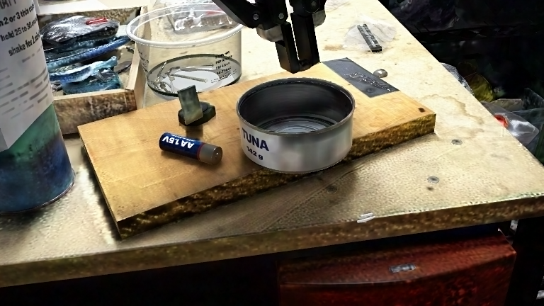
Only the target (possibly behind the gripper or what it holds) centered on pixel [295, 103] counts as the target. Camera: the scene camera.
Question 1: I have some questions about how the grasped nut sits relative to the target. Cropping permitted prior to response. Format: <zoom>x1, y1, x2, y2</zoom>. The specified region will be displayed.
<zoom>170, 0, 390, 220</zoom>
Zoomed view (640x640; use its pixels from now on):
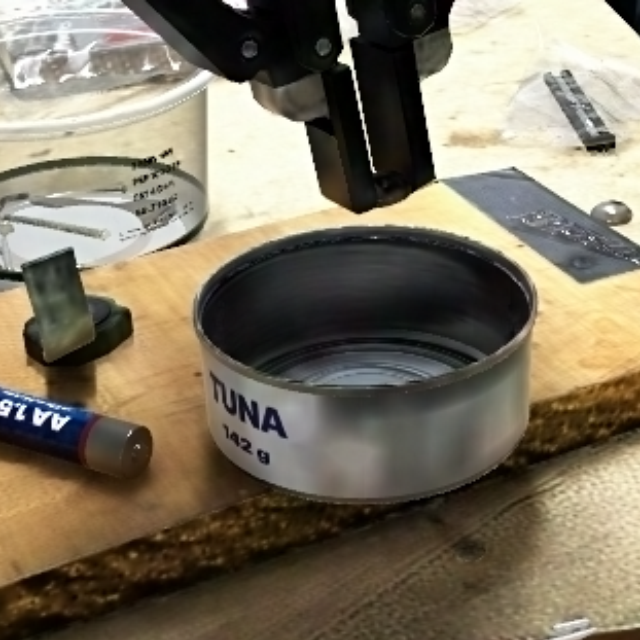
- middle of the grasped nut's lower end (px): (383, 195)
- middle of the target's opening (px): (364, 299)
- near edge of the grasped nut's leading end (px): (384, 208)
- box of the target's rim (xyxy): [197, 229, 531, 384]
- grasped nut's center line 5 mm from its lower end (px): (380, 177)
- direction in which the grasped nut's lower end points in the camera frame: [0.19, 0.83, 0.53]
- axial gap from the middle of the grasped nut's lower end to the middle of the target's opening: 0.018 m
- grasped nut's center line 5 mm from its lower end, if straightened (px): (382, 177)
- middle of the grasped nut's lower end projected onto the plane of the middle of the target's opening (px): (385, 260)
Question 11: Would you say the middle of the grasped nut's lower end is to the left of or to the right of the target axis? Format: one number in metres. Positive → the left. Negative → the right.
-0.006
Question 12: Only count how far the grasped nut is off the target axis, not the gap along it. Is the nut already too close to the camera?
No
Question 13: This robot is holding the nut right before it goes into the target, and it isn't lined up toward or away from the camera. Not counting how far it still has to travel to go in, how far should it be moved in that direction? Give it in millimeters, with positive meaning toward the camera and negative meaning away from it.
+22 mm
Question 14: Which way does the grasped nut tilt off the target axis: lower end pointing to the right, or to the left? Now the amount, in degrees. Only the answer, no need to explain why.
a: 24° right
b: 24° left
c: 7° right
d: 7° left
c
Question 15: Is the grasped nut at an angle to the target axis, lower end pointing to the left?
no
